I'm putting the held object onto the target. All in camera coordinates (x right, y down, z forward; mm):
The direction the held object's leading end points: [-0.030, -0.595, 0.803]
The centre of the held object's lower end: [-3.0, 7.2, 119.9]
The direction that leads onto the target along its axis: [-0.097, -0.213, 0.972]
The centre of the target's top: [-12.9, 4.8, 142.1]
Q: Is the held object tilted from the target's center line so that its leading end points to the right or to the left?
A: Right
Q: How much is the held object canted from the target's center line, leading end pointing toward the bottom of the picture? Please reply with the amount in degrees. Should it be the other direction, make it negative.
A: -24
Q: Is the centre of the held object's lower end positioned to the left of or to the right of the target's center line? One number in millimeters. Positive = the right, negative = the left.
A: 7.7
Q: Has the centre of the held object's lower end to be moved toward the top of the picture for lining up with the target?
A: No
